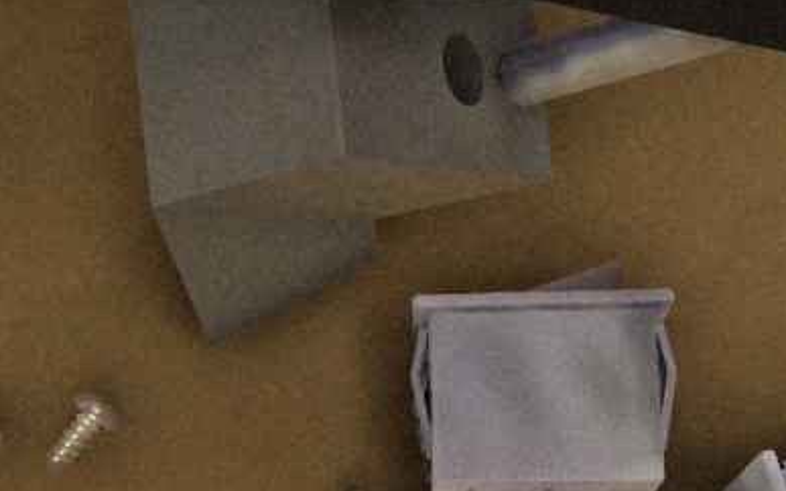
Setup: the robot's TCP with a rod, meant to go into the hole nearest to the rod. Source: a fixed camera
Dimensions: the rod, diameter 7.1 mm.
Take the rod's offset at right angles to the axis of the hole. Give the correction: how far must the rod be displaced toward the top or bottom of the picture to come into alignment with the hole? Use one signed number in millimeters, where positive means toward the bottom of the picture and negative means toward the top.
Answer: -2.3 mm
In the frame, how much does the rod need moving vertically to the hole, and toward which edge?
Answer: 2.3 mm, toward the top edge
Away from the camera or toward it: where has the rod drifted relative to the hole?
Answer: Away from it
